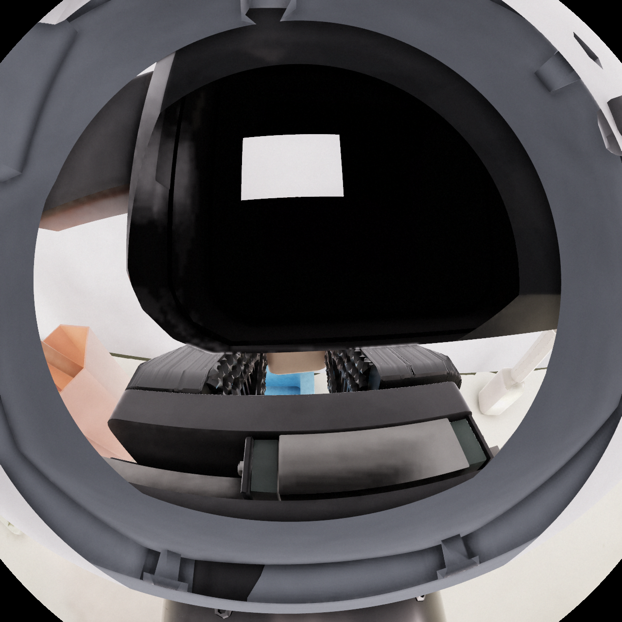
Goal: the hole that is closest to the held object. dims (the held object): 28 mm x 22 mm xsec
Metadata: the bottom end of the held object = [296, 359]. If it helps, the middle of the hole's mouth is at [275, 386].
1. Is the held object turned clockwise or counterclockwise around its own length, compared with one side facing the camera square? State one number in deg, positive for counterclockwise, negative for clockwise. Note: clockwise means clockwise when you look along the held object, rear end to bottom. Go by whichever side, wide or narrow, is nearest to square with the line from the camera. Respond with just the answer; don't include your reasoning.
3.3
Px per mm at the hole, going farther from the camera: 1.5
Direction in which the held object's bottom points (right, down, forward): [0.01, 0.83, 0.55]

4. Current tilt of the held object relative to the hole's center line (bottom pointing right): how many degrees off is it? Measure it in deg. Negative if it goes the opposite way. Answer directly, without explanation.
-1.5

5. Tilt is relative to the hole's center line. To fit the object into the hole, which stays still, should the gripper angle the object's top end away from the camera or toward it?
Angle the top end 11.7 degrees toward the camera.

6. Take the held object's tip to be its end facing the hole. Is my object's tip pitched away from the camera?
No.
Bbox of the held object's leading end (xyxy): [269, 343, 326, 377]
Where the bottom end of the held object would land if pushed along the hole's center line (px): [298, 388]

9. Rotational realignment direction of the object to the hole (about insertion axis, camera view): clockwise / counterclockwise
clockwise

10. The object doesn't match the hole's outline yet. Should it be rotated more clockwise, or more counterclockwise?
It should be rotated more clockwise.

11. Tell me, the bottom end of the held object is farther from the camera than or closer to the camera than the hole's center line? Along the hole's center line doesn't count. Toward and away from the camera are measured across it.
Closer

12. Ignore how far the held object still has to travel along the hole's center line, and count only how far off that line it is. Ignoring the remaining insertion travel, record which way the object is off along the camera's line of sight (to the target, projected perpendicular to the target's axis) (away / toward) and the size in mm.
Toward, 3.5 mm
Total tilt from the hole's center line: 11.8°
